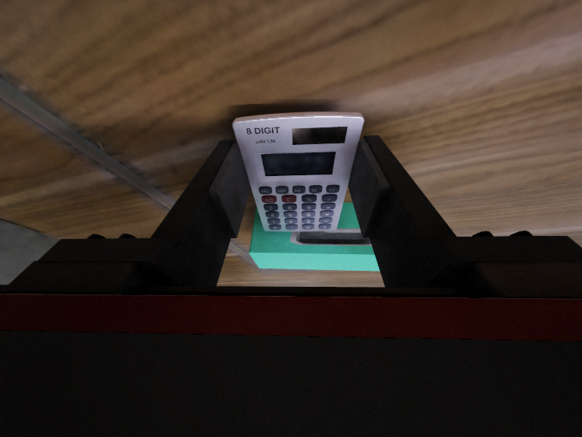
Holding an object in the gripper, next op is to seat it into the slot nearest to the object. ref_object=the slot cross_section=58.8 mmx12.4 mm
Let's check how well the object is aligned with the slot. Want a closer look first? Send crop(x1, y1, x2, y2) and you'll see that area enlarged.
crop(200, 40, 470, 310)
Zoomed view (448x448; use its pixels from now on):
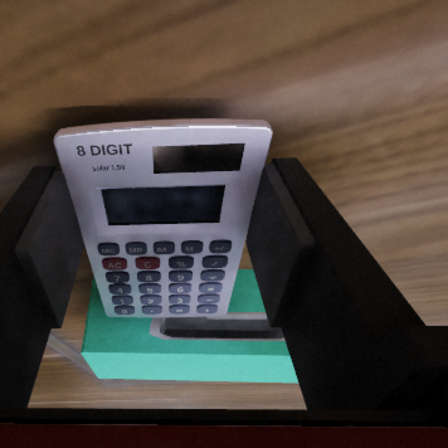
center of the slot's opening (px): (224, 325)
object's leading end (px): (165, 312)
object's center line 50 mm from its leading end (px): (163, 232)
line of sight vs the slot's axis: 27 degrees
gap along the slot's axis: 2.0 mm
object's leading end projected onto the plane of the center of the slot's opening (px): (165, 314)
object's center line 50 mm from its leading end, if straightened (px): (162, 242)
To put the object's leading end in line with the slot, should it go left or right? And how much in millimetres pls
right, 27.3 mm
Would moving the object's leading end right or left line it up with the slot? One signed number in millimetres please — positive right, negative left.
27.3
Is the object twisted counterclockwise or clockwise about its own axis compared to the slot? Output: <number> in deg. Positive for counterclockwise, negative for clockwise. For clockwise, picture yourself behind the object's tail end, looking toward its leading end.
2
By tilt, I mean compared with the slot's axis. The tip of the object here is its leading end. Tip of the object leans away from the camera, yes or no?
No
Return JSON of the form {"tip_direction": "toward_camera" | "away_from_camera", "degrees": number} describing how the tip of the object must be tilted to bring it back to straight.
{"tip_direction": "away_from_camera", "degrees": 5}
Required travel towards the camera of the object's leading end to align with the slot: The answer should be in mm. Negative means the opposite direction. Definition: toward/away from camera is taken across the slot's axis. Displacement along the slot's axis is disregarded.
1.9
